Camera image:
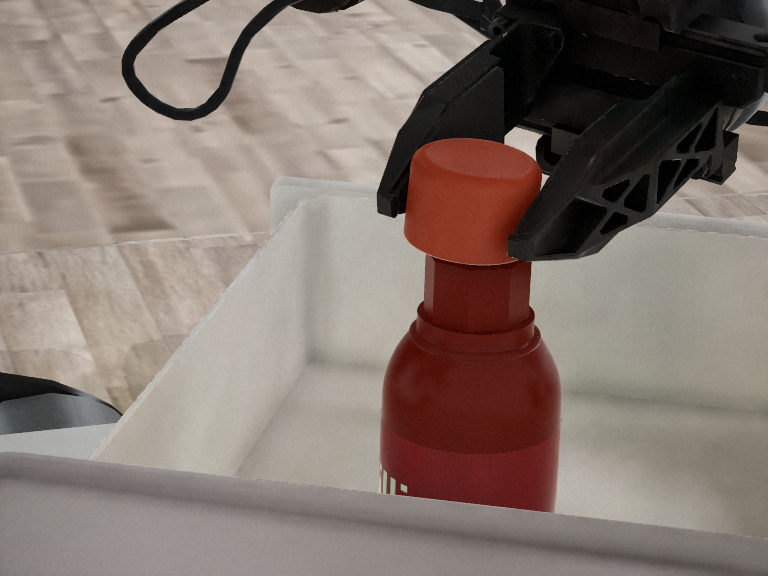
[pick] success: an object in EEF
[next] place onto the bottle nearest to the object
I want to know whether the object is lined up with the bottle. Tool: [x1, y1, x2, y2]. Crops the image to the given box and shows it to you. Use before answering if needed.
[370, 150, 570, 350]
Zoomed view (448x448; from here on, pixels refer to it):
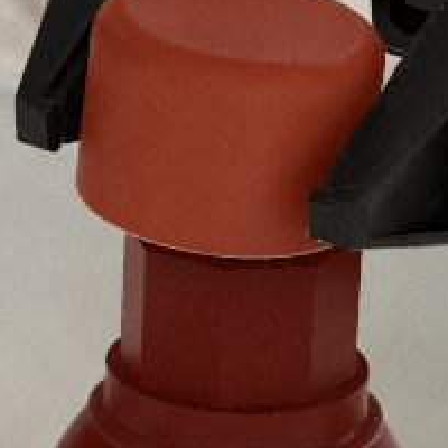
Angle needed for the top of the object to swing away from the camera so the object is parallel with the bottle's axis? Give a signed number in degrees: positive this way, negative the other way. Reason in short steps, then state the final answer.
Leading end at (219, 199)
20 mm back along its center line: (241, 21)
If it were straight, that would be at (227, 16)
The difference has a component of 3.0 px nearer to the camera
At about 2.92 px/mm, that's 3.0 / 2.92 = 1.0 mm
Its top leans asin(1.0 / 20) = 3° that way, so its leading end points further from the camera
Answer: 3
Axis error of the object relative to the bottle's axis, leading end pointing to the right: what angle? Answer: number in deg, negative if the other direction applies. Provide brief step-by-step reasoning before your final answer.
Leading end at (219, 199)
20 mm back along its center line: (241, 21)
If it were straight, that would be at (227, 16)
The difference has a component of 14.2 px to the right
At about 9.73 px/mm, that's 14.2 / 9.73 = 1.5 mm
Its top leans asin(1.5 / 20) = 4° that way, so its leading end points to the left
Answer: -4
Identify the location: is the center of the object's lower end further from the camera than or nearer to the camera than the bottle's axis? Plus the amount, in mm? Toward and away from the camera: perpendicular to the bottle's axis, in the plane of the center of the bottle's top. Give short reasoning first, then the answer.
Leading end at (219, 199), bottle at (241, 229)
Gap along the axis ≈ 3.4 mm
Pushed straight on, it lands at (217, 229)
Its miss has a component of 1.0 px nearer to the camera
Scale that way ≈ 3.28 px/mm
Offset = 1.0 / 3.28 = 0.3 mm
Answer: 0.3 mm nearer
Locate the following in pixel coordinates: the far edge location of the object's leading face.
(222, 144)
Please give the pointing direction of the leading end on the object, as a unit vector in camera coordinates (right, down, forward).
[-0.10, 0.91, 0.41]
